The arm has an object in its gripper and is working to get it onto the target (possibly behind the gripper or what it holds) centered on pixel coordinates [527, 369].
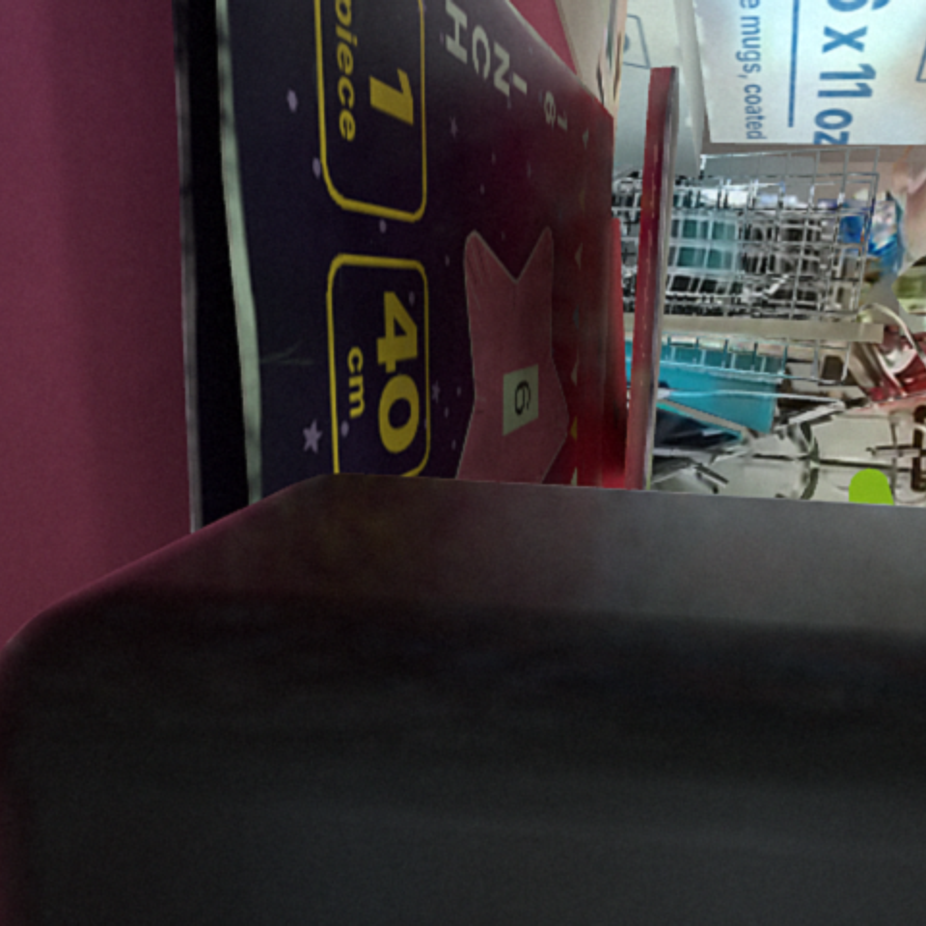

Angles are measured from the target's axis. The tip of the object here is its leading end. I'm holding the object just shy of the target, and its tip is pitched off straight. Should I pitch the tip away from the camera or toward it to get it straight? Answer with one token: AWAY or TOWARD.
AWAY

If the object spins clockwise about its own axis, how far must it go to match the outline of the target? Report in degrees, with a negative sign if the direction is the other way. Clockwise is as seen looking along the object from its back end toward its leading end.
13.9

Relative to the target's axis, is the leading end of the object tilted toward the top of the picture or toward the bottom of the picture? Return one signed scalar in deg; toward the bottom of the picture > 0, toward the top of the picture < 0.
0.0

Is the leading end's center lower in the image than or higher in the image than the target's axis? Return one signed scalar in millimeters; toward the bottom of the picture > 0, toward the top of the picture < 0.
1.7

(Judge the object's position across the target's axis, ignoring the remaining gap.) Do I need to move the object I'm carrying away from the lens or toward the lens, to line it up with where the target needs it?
I need to move it toward the lens.

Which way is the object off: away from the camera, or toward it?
away
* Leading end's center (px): (632, 381)
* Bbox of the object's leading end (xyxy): [605, 66, 665, 923]
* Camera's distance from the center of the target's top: 21.7 cm
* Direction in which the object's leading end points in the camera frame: [-1.00, -0.06, 0.04]
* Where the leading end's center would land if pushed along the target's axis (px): (558, 377)
